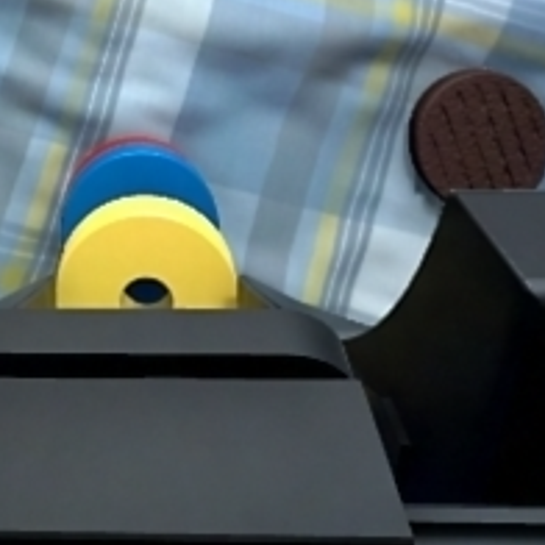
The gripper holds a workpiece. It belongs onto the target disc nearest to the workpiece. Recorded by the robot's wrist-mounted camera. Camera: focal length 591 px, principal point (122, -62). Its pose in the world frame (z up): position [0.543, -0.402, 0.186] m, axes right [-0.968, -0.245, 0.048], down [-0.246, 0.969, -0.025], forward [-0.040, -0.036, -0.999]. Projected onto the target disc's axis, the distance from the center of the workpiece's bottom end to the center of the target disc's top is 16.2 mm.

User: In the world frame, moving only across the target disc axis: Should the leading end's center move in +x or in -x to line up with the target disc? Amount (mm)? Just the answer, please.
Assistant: 1.2 mm +x
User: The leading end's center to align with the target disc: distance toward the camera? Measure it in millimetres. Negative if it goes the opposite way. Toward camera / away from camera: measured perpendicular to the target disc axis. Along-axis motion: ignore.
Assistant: 4.4
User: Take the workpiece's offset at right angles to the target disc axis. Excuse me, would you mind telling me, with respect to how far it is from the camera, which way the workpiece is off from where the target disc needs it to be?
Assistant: Too far from the camera
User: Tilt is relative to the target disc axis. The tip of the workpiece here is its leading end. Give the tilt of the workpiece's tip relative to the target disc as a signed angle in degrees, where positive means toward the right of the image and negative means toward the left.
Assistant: +6°
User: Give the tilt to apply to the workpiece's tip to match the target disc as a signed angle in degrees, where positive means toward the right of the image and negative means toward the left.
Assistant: -6°
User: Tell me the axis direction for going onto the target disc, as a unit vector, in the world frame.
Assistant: [0.00, 0.00, -1.00]
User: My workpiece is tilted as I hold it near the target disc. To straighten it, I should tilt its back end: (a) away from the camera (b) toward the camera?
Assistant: b
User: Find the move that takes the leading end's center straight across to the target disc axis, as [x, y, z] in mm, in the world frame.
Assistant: [1.2, -4.3, 0.0]
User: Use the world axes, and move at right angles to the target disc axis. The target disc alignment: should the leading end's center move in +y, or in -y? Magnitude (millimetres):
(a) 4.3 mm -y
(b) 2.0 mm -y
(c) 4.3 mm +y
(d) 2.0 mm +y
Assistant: a
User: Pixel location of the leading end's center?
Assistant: (146, 280)
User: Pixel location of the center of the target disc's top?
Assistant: (140, 232)
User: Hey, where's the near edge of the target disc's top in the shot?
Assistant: (127, 152)
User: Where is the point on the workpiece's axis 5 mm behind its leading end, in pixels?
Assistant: (146, 293)
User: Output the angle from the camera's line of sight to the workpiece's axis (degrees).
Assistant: 34
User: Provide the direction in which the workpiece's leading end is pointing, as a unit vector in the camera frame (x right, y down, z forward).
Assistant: [0.03, -0.08, 1.00]
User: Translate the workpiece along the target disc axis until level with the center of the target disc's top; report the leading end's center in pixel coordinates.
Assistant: (141, 248)
